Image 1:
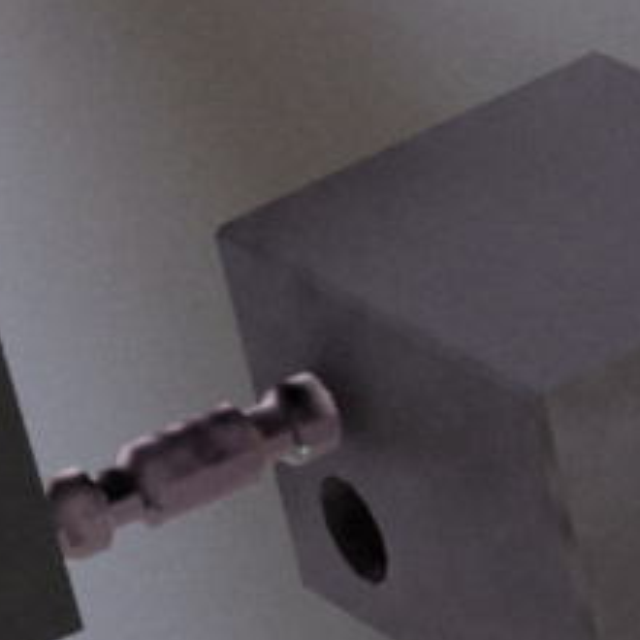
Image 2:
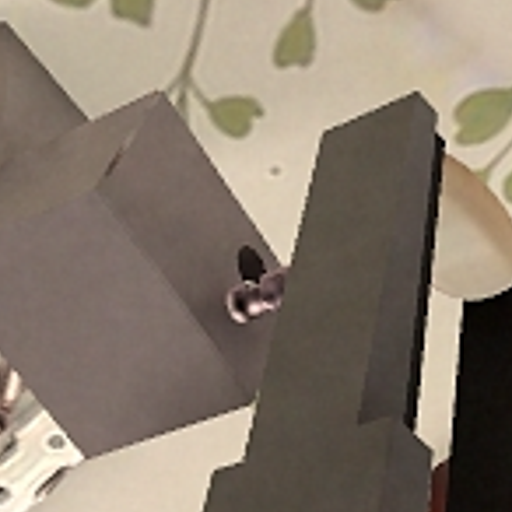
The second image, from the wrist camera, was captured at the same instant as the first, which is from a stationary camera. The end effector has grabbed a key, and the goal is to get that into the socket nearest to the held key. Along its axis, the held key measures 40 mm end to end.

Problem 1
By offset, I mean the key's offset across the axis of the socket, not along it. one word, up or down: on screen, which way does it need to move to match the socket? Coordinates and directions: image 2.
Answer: up

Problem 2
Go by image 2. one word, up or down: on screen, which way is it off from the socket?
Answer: down

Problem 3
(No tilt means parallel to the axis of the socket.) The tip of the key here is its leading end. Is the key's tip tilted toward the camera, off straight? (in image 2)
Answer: No.

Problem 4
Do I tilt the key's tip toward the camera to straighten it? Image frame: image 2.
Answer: Yes.

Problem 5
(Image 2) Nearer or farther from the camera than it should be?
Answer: nearer

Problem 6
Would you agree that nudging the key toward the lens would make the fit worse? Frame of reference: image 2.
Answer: Yes

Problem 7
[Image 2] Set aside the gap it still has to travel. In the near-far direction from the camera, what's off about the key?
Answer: It's too near the camera.
